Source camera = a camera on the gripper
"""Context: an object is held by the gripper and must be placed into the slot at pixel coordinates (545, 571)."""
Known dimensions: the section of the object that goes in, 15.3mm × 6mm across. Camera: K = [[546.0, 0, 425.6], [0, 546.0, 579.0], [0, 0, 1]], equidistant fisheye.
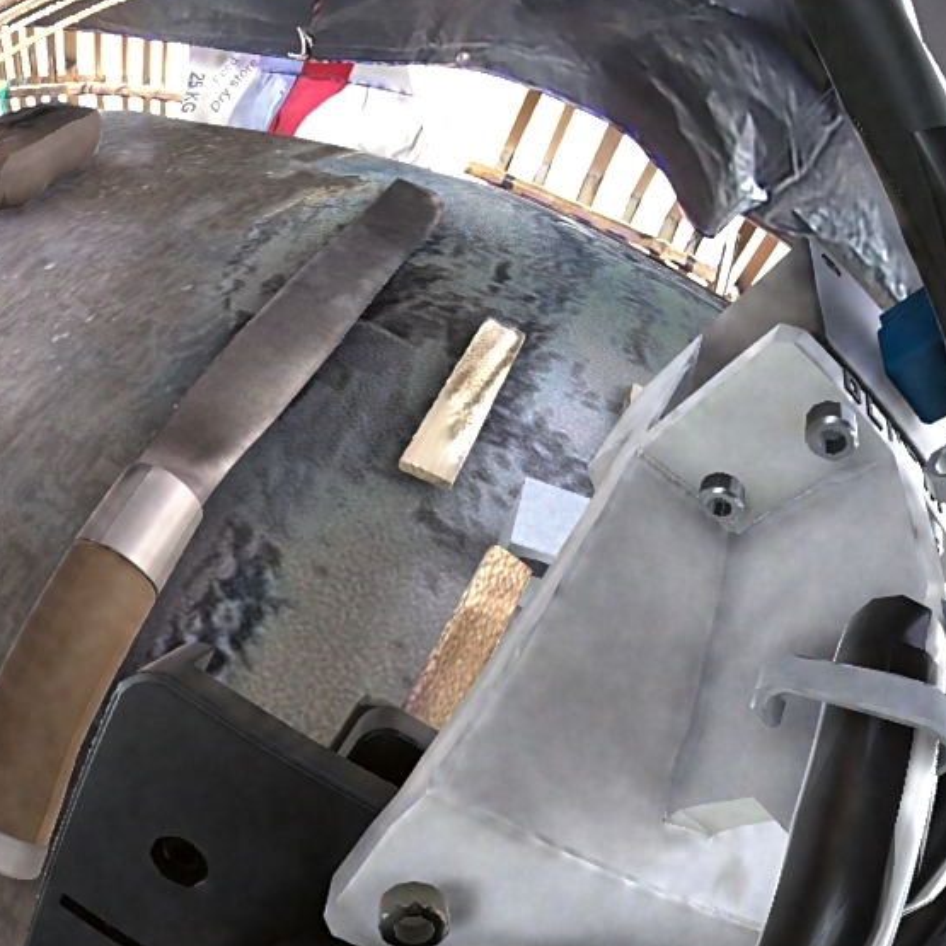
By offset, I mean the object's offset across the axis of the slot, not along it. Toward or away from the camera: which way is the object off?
Toward the camera

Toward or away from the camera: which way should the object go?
Away from the camera

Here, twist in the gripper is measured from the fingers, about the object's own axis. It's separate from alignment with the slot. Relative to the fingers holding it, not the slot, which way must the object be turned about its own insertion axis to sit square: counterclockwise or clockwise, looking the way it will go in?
Counterclockwise

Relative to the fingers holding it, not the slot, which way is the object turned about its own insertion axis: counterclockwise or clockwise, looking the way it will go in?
Clockwise

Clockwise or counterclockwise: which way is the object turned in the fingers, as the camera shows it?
clockwise

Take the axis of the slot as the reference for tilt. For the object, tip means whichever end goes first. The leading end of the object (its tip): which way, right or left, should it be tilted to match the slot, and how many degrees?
Left, 12°

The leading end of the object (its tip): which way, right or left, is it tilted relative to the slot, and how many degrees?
Right, 12°

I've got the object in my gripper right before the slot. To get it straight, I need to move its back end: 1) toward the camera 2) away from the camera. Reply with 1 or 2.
1

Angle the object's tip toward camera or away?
away

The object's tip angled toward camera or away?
toward

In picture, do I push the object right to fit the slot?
Yes

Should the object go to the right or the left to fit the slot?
It should go to the right.

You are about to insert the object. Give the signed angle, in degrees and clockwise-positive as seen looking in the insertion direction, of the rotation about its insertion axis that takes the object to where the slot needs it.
-19°

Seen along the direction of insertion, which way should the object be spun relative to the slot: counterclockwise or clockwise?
It should be spun counterclockwise.
